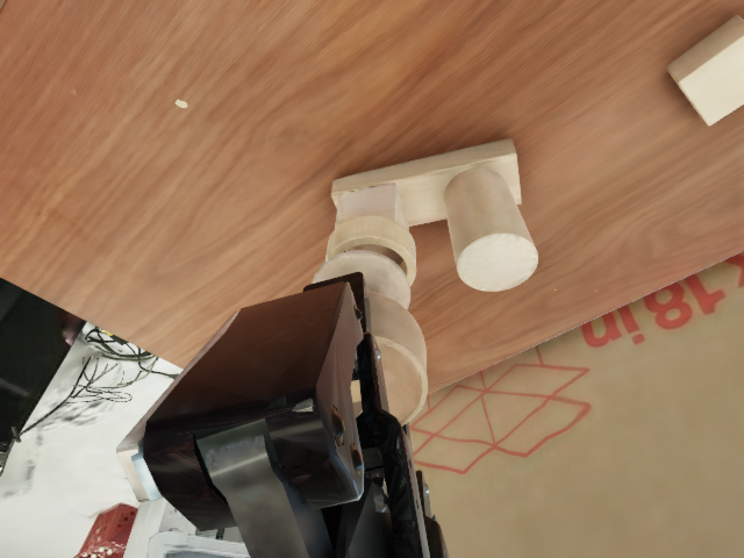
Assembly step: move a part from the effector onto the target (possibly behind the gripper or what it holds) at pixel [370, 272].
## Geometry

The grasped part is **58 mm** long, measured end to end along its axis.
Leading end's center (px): [360, 291]
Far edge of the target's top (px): [368, 303]
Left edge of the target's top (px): [324, 269]
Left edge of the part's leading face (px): [311, 289]
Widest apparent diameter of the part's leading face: 98 px
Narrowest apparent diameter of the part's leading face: 81 px
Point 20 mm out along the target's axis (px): [368, 306]
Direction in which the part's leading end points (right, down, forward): [0.00, -0.54, 0.84]
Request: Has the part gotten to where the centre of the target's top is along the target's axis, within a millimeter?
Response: No
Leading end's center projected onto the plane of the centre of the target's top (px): [362, 268]
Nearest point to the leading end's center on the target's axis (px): [369, 295]
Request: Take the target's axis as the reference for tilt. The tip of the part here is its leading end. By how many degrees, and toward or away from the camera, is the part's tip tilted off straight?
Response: 13 degrees, away from the camera.
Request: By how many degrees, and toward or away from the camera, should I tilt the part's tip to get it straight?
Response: 13 degrees, toward the camera.
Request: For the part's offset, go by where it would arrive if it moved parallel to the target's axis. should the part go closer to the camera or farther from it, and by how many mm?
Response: farther from the camera, 1.8 mm
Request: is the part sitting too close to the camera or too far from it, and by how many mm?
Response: too close to the camera, 1.8 mm
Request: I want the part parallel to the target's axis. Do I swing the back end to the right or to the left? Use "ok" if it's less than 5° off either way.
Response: ok
